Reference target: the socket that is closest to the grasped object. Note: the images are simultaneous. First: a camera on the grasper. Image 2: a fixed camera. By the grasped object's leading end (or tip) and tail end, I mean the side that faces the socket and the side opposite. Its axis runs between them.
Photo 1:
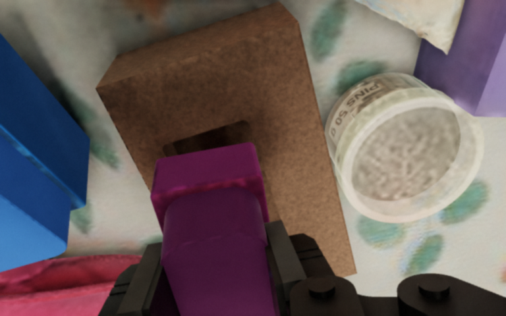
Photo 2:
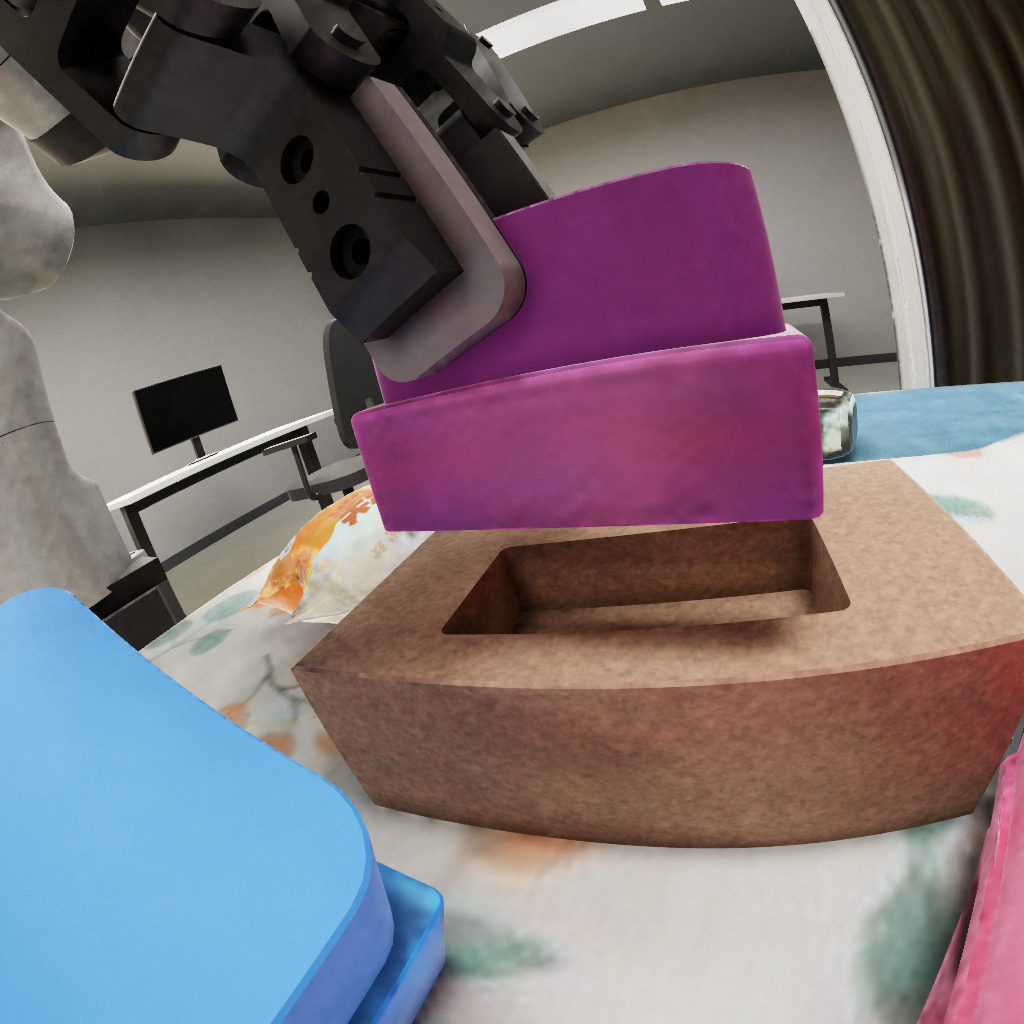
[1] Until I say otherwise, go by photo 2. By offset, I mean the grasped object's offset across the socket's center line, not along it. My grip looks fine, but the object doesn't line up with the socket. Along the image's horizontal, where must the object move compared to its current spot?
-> To the right of it.
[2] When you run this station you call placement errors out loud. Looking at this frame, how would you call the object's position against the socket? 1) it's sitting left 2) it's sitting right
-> 1
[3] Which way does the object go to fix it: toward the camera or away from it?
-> Away from the camera, 2.6 mm.
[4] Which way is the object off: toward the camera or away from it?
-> Toward the camera, 2.6 mm.
